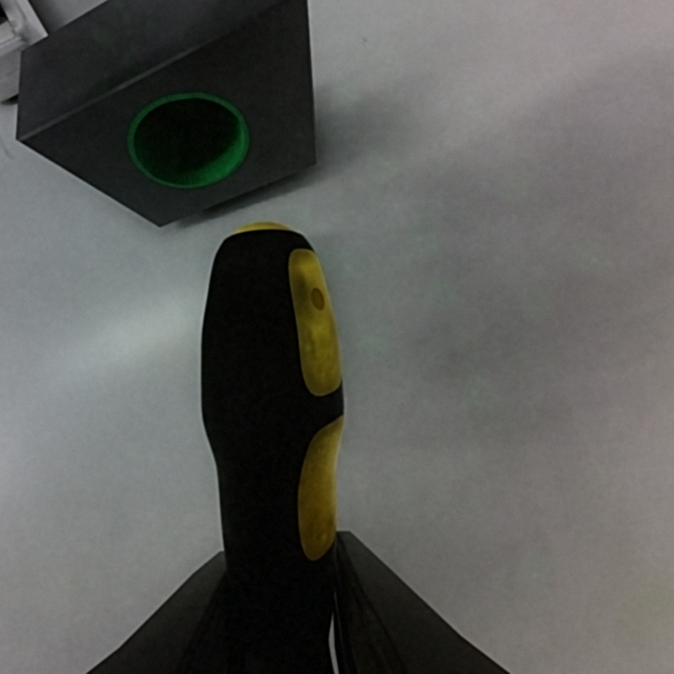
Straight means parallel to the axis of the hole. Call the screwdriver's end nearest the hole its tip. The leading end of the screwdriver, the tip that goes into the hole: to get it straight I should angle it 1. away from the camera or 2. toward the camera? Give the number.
1

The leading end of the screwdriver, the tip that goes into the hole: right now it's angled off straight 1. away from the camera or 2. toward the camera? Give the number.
2

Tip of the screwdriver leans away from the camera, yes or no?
No

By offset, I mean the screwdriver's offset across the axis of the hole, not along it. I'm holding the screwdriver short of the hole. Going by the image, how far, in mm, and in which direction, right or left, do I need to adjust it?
10.8 mm, left

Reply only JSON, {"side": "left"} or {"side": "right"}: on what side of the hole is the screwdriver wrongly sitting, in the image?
{"side": "right"}

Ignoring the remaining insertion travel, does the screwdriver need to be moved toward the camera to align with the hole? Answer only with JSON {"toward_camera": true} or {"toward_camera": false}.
{"toward_camera": false}

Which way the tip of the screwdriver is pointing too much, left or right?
It points too much to the right.

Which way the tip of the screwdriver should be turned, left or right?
It should be turned to the left.
